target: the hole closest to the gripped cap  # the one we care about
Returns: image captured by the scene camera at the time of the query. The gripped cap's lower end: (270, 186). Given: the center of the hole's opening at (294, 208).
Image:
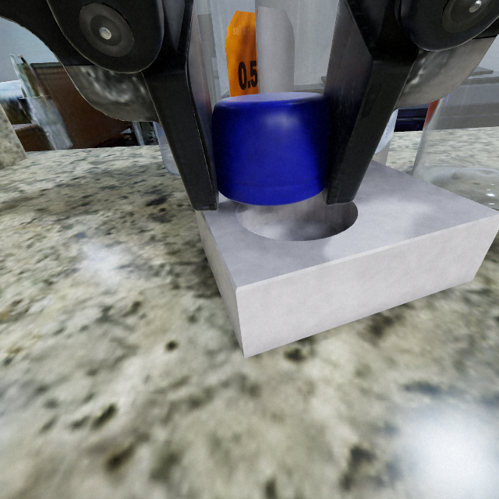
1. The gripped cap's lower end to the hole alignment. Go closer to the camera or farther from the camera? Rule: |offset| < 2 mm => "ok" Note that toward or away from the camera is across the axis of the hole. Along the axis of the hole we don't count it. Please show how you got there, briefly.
Leading end at (270, 186), hole at (294, 208)
Gap along the axis ≈ 8.4 mm
Pushed straight in, it lands at (271, 212)
Its miss has a component of 4.2 px closer to the camera
Scale that way ≈ 1.53 px/mm
Offset = 4.2 / 1.53 = 2.7 mm
Answer: farther
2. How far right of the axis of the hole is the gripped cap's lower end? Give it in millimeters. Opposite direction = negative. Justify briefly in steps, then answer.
Leading end at (270, 186), hole at (294, 208)
Gap along the axis ≈ 8.4 mm
Pushed straight in, it lands at (271, 212)
Its miss has a component of 23.4 px left
Scale that way ≈ 3.32 px/mm
Offset = 23.4 / 3.32 = 7.0 mm
Answer: -7.0
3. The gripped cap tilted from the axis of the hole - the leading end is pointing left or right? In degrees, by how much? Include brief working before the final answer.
Leading end at (270, 186)
20 mm back along its center line: (269, 107)
If it were straight, that would be at (269, 108)
The difference has a component of 0.6 px right
At about 4.11 px/mm, that's 0.6 / 4.11 = 0.1 mm
Its upper end leans asin(0.1 / 20) = 0° that way
Answer: 0°
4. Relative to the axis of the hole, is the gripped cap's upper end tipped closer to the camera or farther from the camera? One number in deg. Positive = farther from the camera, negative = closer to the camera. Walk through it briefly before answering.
If it were straight, the gripped cap would be seen about 68° from end-on
It's seen about 70° from end-on
Its upper end leans 70 - 68 = 2° farther from the camera, so its leading end points closer to the camera
Answer: 2
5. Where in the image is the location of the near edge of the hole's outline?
(297, 241)
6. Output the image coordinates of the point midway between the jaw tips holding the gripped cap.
(271, 178)
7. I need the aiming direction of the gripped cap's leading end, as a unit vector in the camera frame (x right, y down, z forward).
[0.05, 0.84, 0.53]
